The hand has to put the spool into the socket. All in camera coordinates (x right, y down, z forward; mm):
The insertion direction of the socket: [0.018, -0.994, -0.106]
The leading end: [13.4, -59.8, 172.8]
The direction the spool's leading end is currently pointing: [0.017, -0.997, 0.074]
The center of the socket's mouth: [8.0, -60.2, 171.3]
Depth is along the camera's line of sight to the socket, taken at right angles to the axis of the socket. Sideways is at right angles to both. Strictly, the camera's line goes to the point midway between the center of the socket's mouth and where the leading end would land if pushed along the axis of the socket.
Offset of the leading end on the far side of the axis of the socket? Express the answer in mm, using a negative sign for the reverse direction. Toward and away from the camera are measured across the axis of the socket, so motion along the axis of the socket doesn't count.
2
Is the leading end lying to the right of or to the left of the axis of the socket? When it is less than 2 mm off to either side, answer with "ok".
right
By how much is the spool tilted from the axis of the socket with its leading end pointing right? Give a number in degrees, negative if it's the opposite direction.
-1
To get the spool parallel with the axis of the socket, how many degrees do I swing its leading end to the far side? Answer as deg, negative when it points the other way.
-10
